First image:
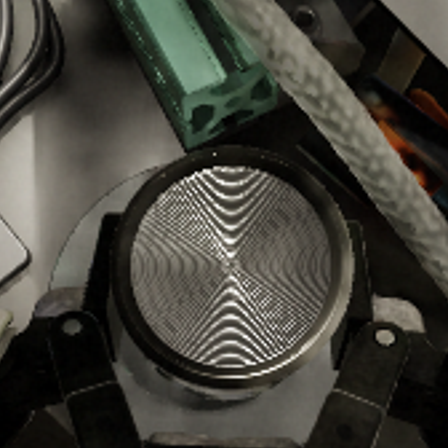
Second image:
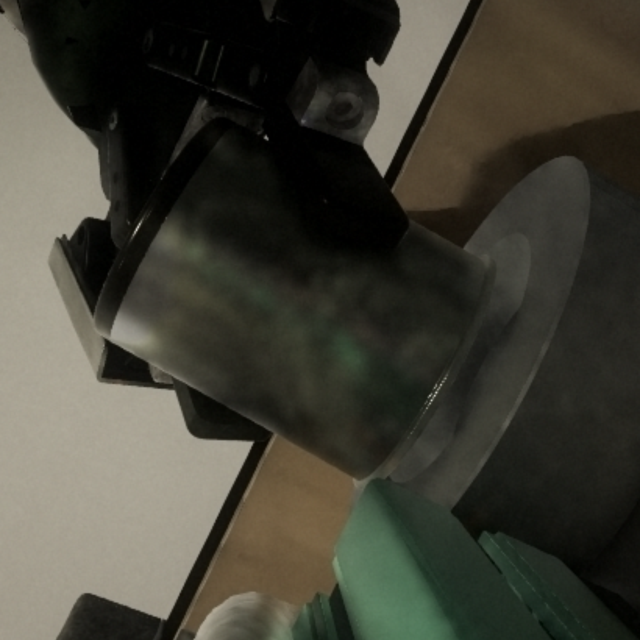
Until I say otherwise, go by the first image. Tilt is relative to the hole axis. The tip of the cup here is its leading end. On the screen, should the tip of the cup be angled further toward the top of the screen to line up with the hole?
No
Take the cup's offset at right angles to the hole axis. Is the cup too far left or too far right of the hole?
right
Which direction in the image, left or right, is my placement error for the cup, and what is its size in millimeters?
Right, 6.6 mm
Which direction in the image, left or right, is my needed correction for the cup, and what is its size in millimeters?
Left, 6.6 mm
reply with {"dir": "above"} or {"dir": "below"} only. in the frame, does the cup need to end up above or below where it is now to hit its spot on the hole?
{"dir": "below"}
